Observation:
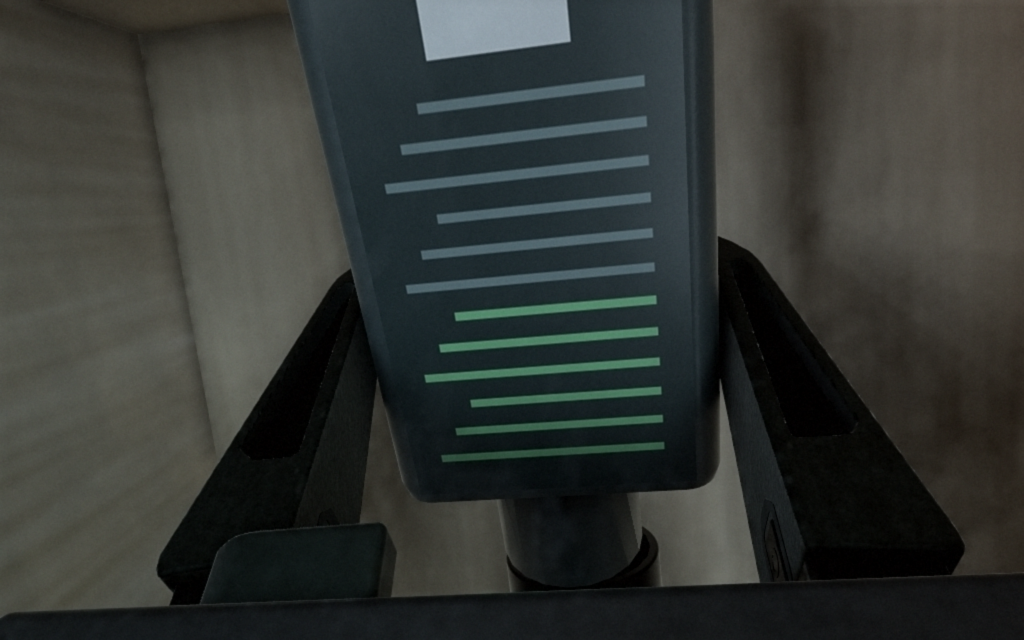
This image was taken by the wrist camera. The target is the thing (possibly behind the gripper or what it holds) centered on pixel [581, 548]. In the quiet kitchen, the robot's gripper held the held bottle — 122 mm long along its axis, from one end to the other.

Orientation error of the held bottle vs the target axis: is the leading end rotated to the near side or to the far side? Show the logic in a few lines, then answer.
If it were straight, the held bottle would be seen about 64° from end-on
It's seen about 49° from end-on
Its back end leans 64 - 49 = 15° to the near side, so its leading end points to the far side
=> Far side

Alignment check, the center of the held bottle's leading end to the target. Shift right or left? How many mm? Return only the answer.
1.7 mm right

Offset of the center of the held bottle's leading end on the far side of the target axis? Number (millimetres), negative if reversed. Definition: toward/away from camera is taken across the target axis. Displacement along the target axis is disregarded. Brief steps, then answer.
Leading end at [572, 535], target at [581, 548]
Gap along the axis ≈ 7.7 mm
Pushed straight in, it lands at [576, 567]
Its miss has a component of 18.6 px to the near side
Scale that way ≈ 2.15 px/mm
Offset = 18.6 / 2.15 = 8.7 mm
=> -8.7

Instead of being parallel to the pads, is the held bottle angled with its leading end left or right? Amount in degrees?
1° right

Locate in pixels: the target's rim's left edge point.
[513, 554]

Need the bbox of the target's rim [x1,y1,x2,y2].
[515, 518, 648, 583]

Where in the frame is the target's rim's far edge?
[577, 518]

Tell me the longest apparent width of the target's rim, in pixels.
135

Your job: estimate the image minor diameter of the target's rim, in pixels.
65

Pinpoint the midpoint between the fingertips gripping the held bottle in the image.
[544, 280]

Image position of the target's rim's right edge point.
[649, 541]

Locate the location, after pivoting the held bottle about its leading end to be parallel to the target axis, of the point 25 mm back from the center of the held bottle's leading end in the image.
[560, 428]
